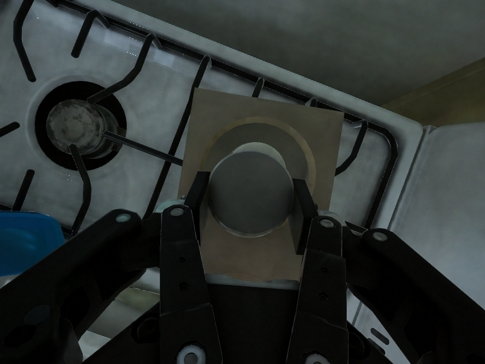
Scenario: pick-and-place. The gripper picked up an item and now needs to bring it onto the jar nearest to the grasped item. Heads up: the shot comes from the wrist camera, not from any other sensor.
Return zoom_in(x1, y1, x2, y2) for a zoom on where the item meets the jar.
zoom_in(150, 110, 310, 270)
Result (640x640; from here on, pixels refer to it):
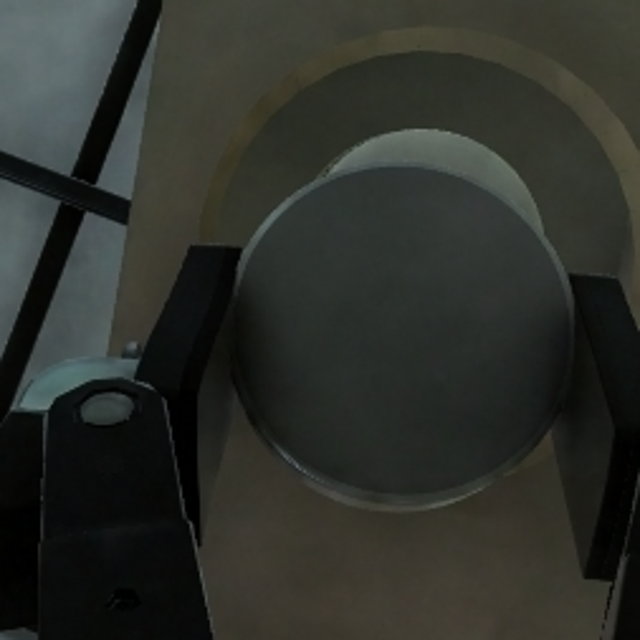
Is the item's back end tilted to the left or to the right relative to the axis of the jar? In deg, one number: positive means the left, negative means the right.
0
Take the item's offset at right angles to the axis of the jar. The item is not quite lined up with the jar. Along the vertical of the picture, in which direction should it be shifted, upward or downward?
Upward
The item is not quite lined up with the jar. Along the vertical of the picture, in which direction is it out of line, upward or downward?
Downward
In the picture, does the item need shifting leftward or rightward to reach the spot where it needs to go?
It needs shifting rightward.
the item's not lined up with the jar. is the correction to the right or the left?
to the right
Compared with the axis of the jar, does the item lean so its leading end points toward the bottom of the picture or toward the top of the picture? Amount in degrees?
17° down
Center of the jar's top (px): [423, 253]
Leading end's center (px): [395, 346]
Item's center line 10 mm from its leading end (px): [401, 329]
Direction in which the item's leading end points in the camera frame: [-0.05, 0.27, 0.96]
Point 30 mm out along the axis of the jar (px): [446, 250]
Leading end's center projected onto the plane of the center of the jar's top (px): [385, 336]
